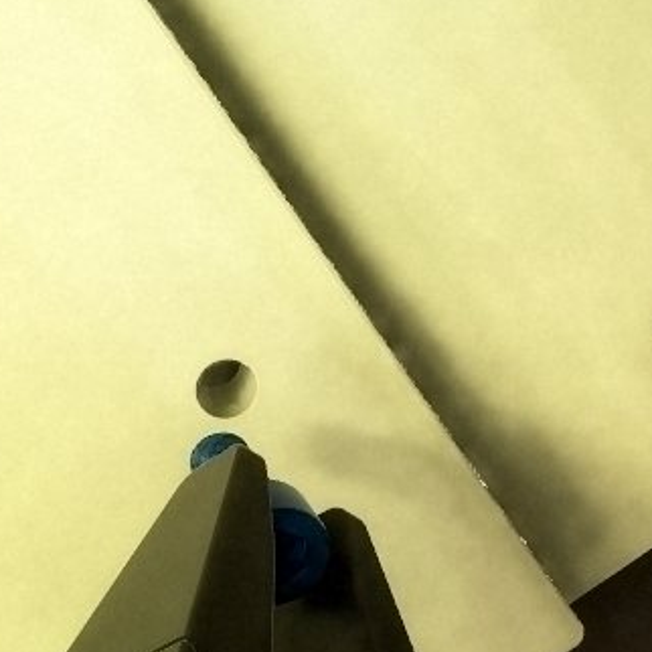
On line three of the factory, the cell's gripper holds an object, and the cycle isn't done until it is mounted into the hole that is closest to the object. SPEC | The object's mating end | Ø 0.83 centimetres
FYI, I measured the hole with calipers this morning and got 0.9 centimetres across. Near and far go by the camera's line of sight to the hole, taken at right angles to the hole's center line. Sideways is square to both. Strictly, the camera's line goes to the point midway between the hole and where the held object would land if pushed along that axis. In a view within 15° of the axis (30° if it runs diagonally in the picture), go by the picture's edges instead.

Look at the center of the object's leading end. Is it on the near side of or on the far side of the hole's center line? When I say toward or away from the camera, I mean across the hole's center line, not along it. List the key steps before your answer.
Leading end at (219, 458), hole at (226, 389)
Gap along the axis ≈ 17.7 mm
Pushed straight in, it lands at (201, 413)
Its miss has a component of 11.5 px to the far side
Scale that way ≈ 6.33 px/mm
Offset = 11.5 / 6.33 = 1.8 mm
Answer: far side
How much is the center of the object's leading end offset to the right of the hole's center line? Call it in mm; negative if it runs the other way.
-4.9
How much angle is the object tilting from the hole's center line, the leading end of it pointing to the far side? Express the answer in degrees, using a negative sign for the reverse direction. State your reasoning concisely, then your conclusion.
Leading end at (219, 458)
20 mm back along its center line: (258, 525)
If it were straight, that would be at (244, 521)
The difference has a component of 10.2 px to the far side
At about 7.43 px/mm, that's 10.2 / 7.43 = 1.4 mm
Its tail end leans asin(1.4 / 20) = 4° that way, so its leading end points to the near side
Answer: -4
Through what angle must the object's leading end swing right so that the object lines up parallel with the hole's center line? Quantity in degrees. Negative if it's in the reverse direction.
4
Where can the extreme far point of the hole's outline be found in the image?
(238, 415)
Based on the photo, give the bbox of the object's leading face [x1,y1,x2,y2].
[189, 429, 248, 486]
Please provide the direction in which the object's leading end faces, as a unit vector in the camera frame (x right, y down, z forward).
[-0.22, -0.41, 0.88]
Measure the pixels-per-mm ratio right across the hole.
6.8
